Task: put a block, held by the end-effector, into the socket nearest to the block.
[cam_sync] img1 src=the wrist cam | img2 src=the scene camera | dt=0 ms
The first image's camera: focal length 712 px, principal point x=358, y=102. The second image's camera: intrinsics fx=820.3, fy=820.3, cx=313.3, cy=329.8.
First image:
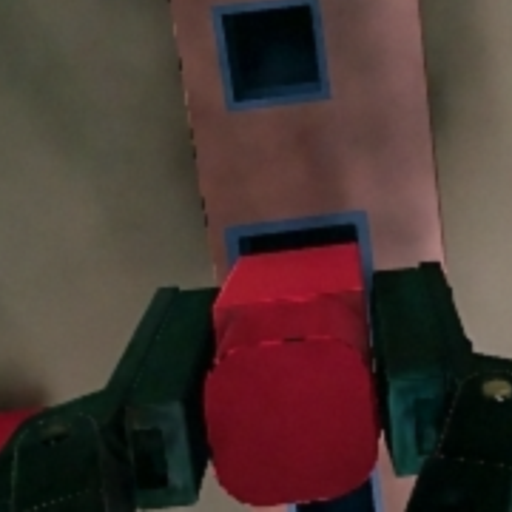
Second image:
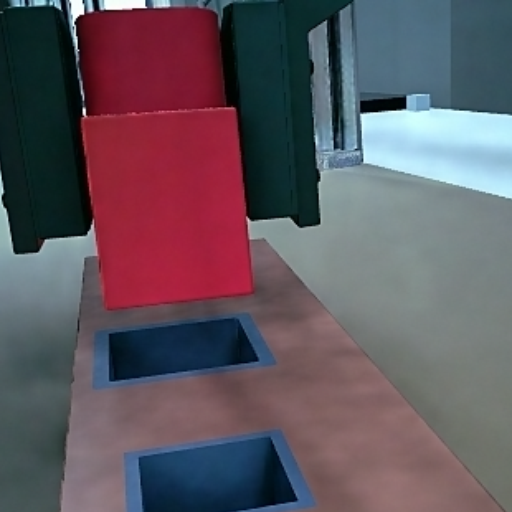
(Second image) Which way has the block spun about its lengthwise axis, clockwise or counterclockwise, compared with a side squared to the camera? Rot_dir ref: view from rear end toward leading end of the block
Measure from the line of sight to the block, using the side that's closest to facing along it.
counterclockwise
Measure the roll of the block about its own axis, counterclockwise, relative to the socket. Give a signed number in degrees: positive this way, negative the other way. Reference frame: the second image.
-0.4
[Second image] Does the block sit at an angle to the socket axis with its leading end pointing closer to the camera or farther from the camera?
closer
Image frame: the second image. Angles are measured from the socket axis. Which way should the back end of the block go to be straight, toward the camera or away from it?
Toward the camera, by 8.0°.
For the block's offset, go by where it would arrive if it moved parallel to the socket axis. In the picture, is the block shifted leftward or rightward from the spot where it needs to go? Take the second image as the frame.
It's shifted rightward.
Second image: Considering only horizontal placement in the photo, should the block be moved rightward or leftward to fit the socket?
It should be moved leftward.
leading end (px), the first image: x=305, y=310
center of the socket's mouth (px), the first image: x=304, y=286
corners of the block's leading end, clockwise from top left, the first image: x=237, y=256, x=359, y=242, x=373, y=363, x=252, y=378
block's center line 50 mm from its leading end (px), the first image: x=294, y=400
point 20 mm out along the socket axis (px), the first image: x=301, y=322
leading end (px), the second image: x=176, y=292
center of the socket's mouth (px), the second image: x=179, y=346
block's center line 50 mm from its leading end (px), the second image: x=150, y=63
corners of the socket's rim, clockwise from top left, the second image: x=108, y=333, x=237, y=317, x=260, y=361, x=108, y=381
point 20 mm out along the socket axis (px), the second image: x=169, y=263
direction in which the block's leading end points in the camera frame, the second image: [0.08, 0.98, 0.19]
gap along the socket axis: 13 mm
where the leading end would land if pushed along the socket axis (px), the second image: x=182, y=346
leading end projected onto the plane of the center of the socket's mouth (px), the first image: x=307, y=288
